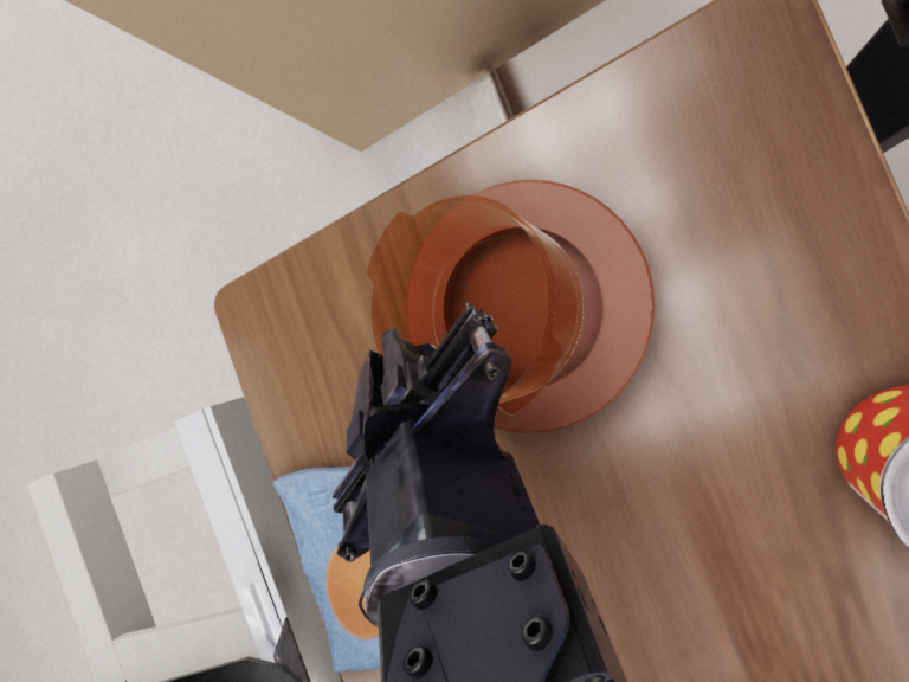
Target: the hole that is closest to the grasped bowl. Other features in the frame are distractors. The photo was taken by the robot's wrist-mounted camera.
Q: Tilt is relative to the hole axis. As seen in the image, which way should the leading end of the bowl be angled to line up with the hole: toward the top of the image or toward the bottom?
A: top
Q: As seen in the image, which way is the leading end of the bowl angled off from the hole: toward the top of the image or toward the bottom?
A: bottom
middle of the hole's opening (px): (518, 309)
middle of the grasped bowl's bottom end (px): (500, 311)
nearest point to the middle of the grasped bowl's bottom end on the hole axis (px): (501, 311)
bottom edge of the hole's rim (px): (517, 389)
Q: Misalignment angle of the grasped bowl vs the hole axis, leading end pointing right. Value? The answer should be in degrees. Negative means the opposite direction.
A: 13
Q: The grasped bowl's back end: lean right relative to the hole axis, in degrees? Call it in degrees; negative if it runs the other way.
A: -13
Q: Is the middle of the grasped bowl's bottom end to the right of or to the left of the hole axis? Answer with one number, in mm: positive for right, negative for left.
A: 0
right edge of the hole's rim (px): (602, 310)
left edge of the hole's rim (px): (443, 308)
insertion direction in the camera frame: [0.37, -0.09, 0.93]
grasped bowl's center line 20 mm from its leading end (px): (477, 308)
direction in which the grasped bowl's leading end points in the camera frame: [0.56, 0.01, 0.83]
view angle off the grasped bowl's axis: 29 degrees
